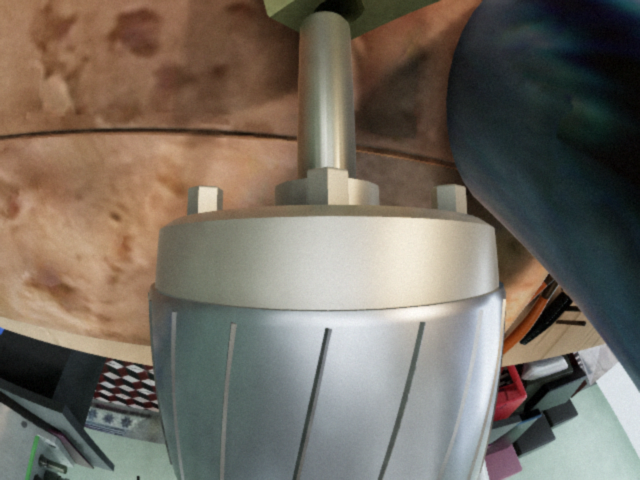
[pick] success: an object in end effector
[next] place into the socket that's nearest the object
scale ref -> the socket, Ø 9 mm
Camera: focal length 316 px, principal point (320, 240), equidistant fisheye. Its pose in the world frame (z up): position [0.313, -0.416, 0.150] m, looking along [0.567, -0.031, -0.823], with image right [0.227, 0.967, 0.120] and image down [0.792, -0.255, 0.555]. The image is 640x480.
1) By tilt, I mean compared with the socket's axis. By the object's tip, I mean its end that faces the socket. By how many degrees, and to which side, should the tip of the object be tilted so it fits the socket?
13° to the left

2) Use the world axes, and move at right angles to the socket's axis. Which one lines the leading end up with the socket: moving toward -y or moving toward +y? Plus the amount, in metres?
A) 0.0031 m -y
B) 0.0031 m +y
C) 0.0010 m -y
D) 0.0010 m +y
B

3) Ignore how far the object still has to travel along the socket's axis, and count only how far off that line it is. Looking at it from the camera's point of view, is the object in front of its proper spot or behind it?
front
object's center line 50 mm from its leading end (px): (327, 353)
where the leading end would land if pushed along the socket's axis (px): (320, 13)

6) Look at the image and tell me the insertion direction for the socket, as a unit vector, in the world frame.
[-0.84, 0.00, -0.54]

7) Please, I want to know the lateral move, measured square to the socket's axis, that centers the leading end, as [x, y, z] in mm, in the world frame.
[0.4, 3.1, -0.6]
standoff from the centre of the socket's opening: 0.0026 m

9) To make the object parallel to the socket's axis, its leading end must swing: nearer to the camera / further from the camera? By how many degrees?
nearer, 8 degrees

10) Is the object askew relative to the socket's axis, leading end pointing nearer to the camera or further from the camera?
further
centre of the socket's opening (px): (338, 12)
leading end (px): (324, 24)
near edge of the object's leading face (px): (319, 8)
